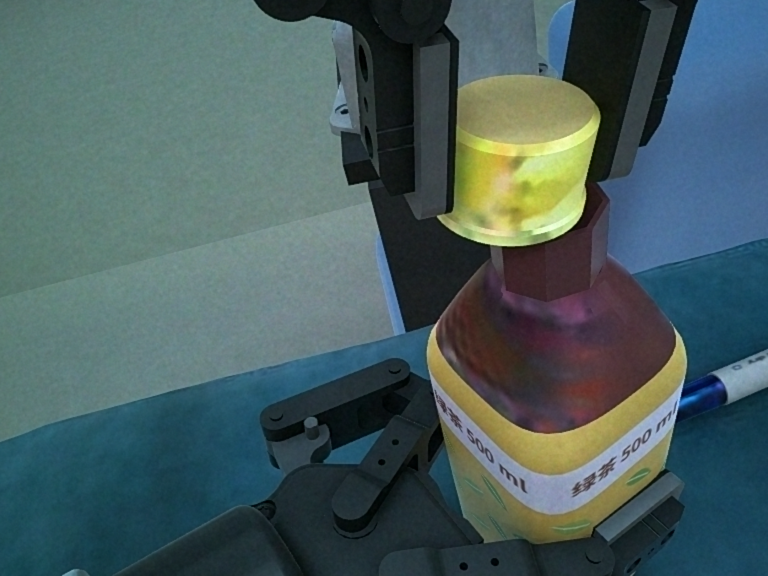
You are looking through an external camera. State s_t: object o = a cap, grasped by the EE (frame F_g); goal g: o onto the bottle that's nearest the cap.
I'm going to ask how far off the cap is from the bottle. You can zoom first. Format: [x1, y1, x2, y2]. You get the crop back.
[330, 50, 630, 350]
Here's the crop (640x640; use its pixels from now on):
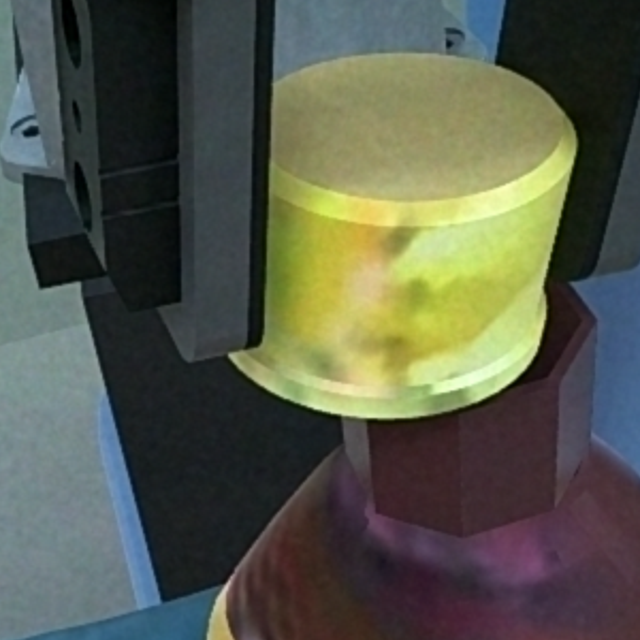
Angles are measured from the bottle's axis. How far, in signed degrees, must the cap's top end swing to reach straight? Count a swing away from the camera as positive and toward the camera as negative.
-4°
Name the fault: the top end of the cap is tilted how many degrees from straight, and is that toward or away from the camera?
4 degrees away from the camera
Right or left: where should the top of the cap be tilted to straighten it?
left
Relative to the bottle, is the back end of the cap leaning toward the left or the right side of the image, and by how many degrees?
Toward the right side, 9 degrees
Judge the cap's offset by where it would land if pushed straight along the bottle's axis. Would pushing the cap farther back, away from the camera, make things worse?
No
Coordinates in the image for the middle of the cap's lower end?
(375, 319)
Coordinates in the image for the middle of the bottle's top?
(460, 323)
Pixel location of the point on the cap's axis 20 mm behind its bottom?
(395, 146)
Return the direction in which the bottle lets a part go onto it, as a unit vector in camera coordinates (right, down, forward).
[0.19, 0.67, 0.71]
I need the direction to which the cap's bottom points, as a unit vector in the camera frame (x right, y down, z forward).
[0.03, 0.72, 0.70]
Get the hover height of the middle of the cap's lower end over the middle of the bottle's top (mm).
6.4 mm
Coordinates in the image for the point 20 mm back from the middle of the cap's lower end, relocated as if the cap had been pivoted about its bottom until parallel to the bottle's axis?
(363, 155)
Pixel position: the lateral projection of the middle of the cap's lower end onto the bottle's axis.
(459, 276)
